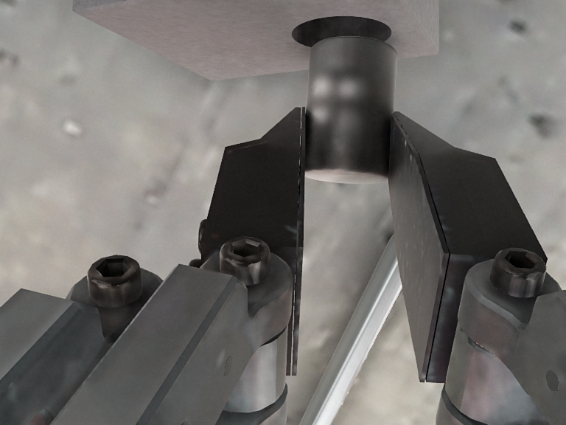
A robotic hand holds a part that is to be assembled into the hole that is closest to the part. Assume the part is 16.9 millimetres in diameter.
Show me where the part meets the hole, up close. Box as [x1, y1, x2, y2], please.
[240, 0, 520, 280]
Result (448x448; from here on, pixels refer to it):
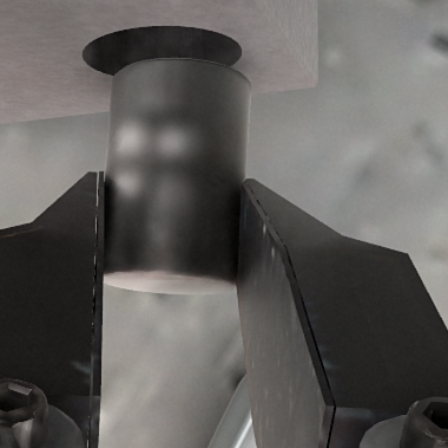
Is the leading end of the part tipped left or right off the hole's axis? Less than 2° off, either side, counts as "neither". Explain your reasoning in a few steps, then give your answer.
Leading end at (181, 80)
20 mm back along its center line: (170, 242)
If it were straight, that would be at (180, 243)
The difference has a component of 10.6 px left
At about 8.33 px/mm, that's 10.6 / 8.33 = 1.3 mm
Its back end leans asin(1.3 / 20) = 4° that way, so its leading end points right
=> right
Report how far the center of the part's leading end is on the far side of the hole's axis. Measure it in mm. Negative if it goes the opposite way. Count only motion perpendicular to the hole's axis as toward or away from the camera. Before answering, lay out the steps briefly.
Leading end at (181, 80), hole at (161, 55)
Gap along the axis ≈ 1.2 mm
Pushed straight in, it lands at (181, 70)
Its miss has a component of 15.8 px to the far side
Scale that way ≈ 2.8 px/mm
Offset = 15.8 / 2.8 = 5.6 mm
=> 5.6
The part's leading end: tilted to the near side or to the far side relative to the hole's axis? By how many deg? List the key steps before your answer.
If it were straight, the part would be seen about 72° from end-on
It's seen about 71° from end-on
Its back end leans 72 - 71 = 1° to the near side, so its leading end points to the far side
=> 1° to the far side
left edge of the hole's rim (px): (82, 56)
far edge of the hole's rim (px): (162, 80)
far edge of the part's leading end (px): (180, 102)
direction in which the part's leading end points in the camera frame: [0.08, -0.99, 0.08]
